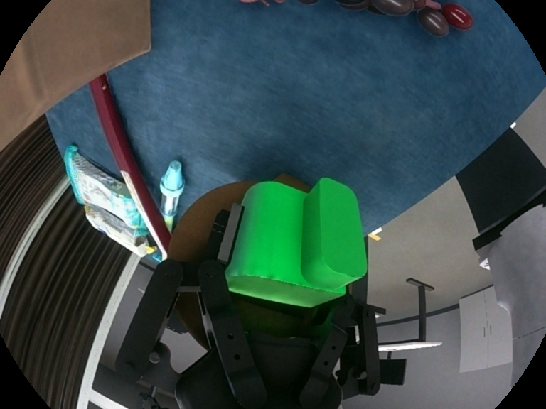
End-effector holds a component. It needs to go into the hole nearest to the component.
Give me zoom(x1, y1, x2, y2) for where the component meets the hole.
zoom(130, 140, 350, 360)
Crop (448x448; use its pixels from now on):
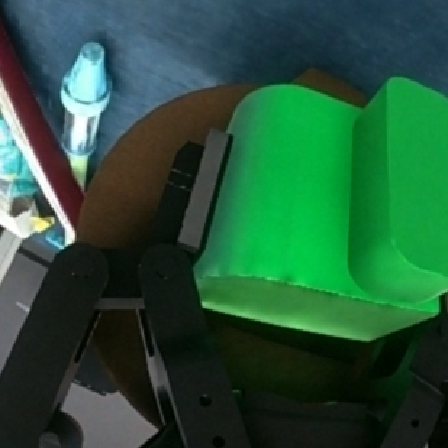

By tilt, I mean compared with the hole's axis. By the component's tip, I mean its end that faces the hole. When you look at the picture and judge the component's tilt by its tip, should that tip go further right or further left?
The tip should go further left.

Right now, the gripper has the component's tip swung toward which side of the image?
Right

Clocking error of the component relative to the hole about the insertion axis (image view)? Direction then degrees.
CCW 5 deg

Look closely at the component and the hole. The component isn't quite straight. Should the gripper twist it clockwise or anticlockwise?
clockwise

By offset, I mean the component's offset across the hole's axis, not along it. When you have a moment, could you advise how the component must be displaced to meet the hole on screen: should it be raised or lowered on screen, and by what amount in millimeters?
Lowered, 4.5 mm

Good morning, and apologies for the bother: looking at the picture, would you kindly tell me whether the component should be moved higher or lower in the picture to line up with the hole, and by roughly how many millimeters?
Lower, by 4.5 mm

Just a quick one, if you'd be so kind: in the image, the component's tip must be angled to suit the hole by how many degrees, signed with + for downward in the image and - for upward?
-5°

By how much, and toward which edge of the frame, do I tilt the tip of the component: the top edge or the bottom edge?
5° toward the top edge
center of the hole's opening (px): x=296, y=257
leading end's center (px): x=291, y=237
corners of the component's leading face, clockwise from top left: x=222, y=138, x=372, y=188, x=367, y=341, x=180, y=301
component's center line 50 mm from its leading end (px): x=367, y=159
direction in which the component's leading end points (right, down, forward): [-0.37, 0.57, 0.73]
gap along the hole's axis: 7.4 mm
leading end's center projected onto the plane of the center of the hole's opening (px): x=282, y=244
